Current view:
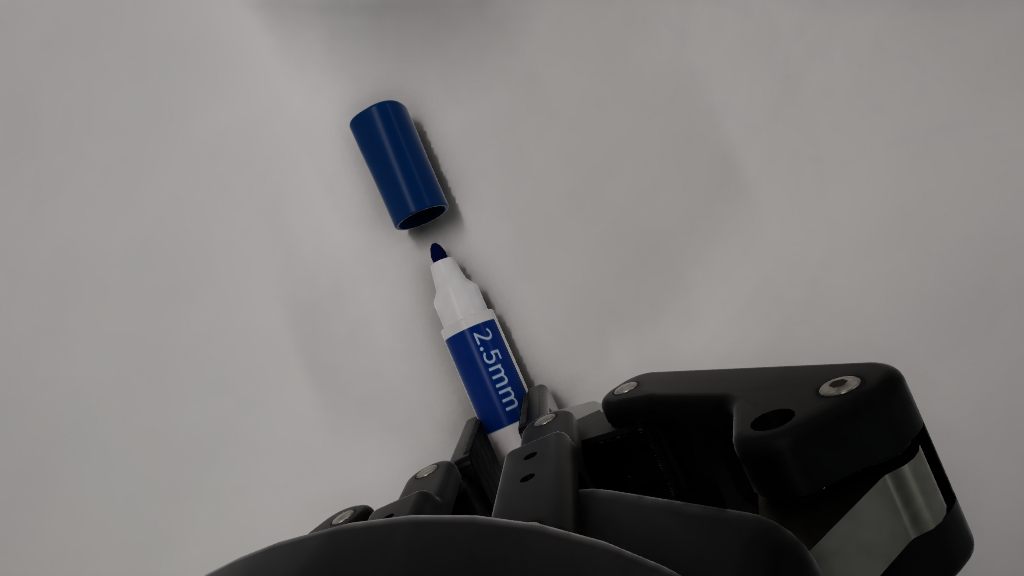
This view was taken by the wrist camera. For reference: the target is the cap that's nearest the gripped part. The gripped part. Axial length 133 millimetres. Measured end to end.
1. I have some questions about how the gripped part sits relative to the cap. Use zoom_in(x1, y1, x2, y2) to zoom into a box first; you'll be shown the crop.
zoom_in(350, 150, 540, 340)
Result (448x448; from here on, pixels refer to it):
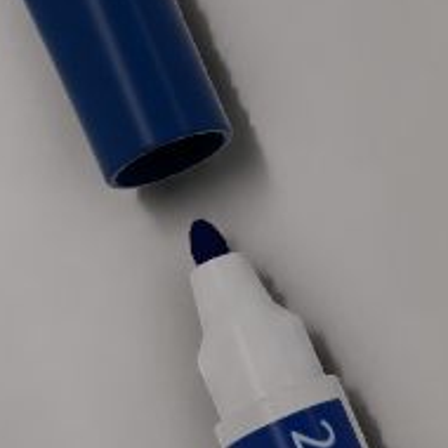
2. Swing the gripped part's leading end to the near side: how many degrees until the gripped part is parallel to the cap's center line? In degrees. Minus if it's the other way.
2
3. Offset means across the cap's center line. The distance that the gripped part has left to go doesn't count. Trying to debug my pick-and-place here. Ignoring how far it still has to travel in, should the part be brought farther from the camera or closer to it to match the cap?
Closer
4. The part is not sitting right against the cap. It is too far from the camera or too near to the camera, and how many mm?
Too far from the camera, by 3 mm.
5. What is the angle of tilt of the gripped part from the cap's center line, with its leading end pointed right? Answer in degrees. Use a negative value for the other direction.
0
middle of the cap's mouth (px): (170, 159)
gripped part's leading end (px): (196, 219)
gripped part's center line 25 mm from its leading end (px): (278, 410)
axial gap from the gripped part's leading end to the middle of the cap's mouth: 0.7 cm
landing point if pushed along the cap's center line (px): (172, 165)
